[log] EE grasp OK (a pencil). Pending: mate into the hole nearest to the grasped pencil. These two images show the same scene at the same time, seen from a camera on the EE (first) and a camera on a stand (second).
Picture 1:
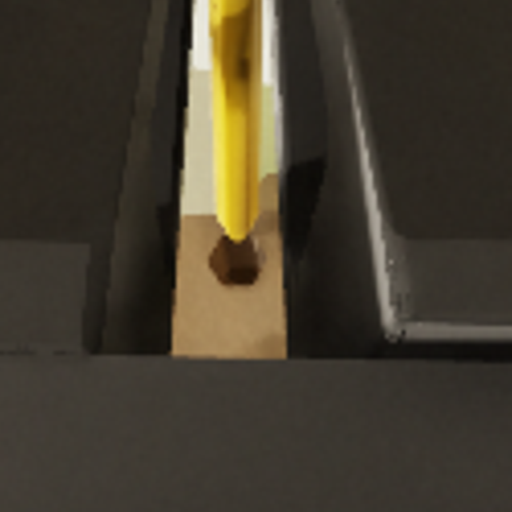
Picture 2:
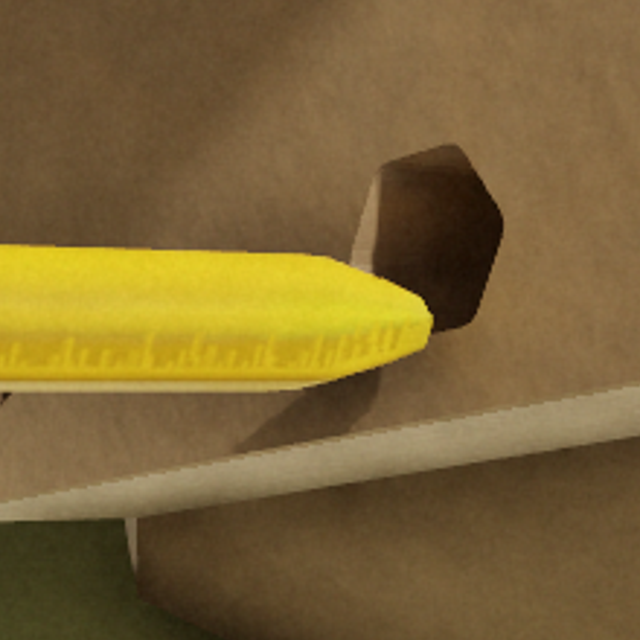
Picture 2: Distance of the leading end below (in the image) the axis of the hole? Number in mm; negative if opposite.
+4.6

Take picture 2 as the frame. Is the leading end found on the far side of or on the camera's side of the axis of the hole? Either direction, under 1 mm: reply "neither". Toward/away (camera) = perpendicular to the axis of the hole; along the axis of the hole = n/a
neither

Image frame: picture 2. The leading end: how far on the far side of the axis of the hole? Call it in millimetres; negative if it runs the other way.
-0.7

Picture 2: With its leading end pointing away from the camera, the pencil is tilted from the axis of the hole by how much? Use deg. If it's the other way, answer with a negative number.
-6.0

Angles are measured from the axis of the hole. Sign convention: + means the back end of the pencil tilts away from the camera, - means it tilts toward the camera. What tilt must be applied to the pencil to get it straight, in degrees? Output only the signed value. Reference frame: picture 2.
-6.0
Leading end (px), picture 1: [237, 234]
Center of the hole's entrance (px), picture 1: [237, 259]
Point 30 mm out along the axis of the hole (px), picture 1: [217, 174]
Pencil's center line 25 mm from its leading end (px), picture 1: [237, 163]
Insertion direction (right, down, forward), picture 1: [0.14, 0.66, 0.74]
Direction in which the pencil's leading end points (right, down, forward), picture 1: [0.04, 0.66, 0.75]
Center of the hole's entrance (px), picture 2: [424, 243]
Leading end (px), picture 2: [416, 325]
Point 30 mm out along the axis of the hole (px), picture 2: [12, 218]
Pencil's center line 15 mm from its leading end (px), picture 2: [202, 322]
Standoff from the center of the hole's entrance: 0.9 mm
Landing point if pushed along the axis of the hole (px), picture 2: [427, 325]
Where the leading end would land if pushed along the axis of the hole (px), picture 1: [238, 236]
